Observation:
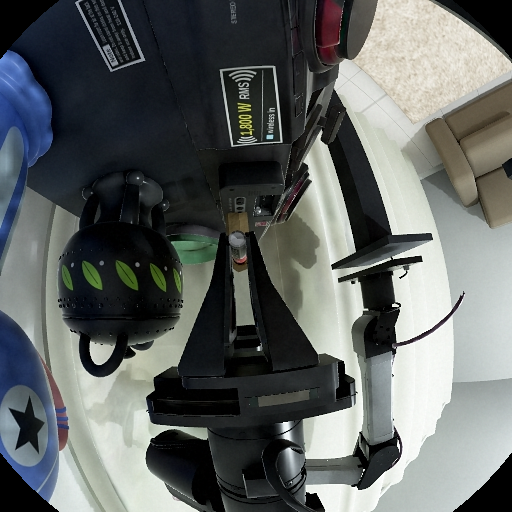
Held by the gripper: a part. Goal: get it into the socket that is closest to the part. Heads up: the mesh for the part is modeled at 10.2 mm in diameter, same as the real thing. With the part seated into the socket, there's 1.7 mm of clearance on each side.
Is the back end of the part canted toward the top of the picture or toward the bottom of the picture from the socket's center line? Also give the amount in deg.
13 deg up

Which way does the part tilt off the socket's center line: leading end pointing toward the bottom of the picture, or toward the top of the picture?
down
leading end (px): x=239, y=256
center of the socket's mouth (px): x=240, y=257
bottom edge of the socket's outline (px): x=240, y=266
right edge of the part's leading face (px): x=246, y=256
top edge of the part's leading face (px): x=240, y=250
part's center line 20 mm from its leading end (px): x=238, y=249
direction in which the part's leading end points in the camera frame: [-0.04, 0.24, 0.97]
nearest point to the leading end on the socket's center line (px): x=240, y=257
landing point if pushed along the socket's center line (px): x=239, y=256
